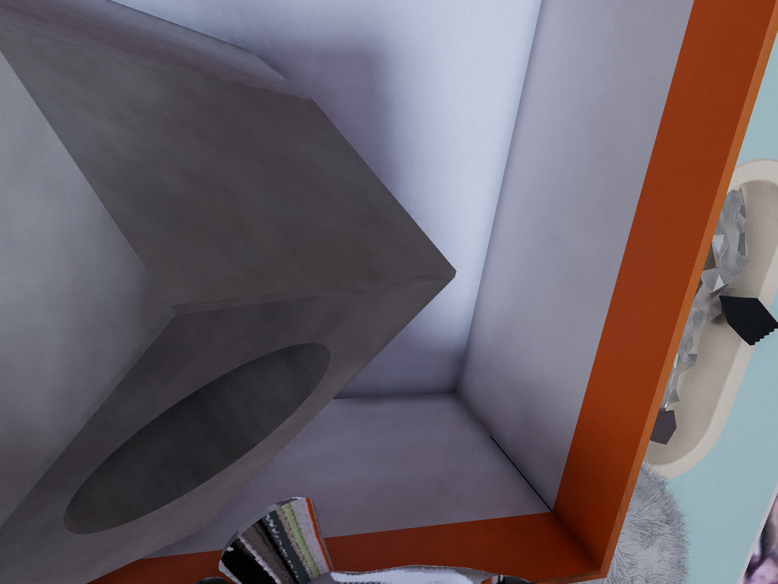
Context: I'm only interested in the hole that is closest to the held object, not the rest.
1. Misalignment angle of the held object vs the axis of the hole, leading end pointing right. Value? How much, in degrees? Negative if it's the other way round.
0
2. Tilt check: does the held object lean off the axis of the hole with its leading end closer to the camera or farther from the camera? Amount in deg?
10° farther
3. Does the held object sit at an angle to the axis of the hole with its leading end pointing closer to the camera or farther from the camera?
Farther
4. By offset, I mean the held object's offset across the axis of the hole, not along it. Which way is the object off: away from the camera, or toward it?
away
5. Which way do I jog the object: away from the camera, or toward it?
toward
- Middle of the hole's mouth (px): (207, 439)
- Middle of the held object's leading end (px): (263, 528)
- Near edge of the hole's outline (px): (182, 399)
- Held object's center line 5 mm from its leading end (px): (286, 564)
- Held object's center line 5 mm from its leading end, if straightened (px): (287, 565)
